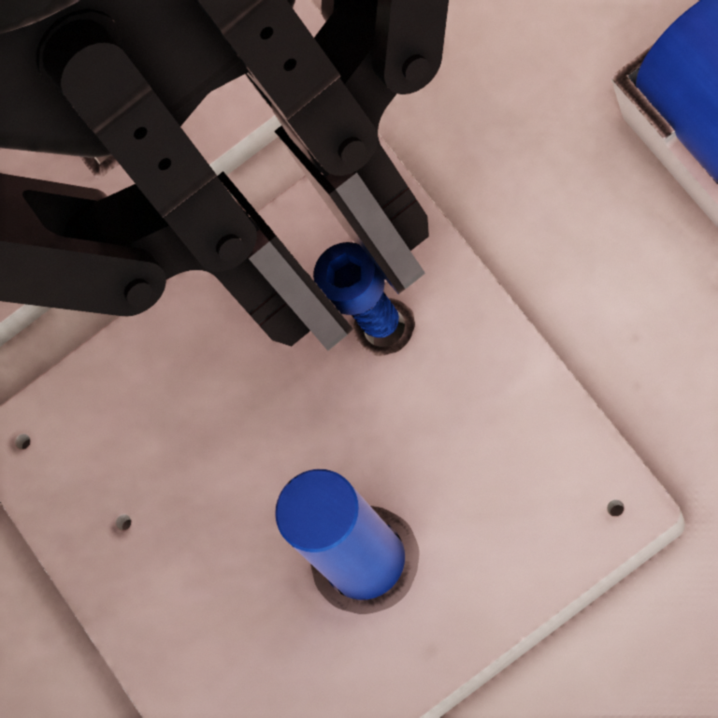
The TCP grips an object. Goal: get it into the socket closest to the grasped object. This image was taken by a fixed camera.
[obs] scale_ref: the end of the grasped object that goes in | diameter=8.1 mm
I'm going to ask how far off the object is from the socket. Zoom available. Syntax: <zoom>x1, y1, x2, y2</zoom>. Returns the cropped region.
<zoom>320, 260, 430, 370</zoom>
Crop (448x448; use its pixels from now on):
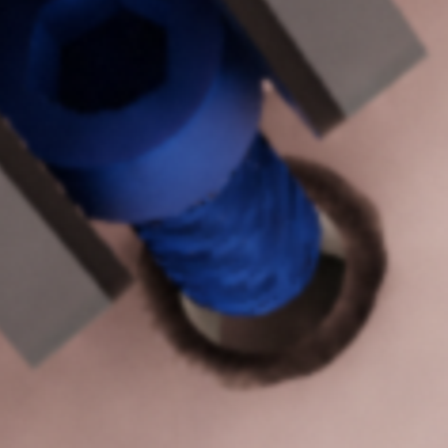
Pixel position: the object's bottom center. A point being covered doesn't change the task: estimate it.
(244, 243)
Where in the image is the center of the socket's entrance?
(261, 270)
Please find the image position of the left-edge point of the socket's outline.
(176, 277)
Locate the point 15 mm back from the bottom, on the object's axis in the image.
(167, 141)
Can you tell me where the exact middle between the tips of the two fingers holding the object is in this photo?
(85, 29)
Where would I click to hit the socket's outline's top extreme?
(261, 188)
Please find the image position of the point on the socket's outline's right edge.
(346, 264)
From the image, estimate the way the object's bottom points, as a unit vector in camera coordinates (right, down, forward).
[0.26, 0.32, 0.91]
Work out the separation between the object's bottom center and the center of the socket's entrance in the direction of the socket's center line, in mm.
3.5
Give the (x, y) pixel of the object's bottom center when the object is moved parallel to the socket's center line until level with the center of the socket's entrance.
(258, 265)
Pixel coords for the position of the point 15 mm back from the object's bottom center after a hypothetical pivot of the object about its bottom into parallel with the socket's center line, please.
(178, 146)
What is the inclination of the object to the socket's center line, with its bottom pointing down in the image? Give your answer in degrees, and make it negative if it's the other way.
1.2
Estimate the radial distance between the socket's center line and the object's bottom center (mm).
0.3
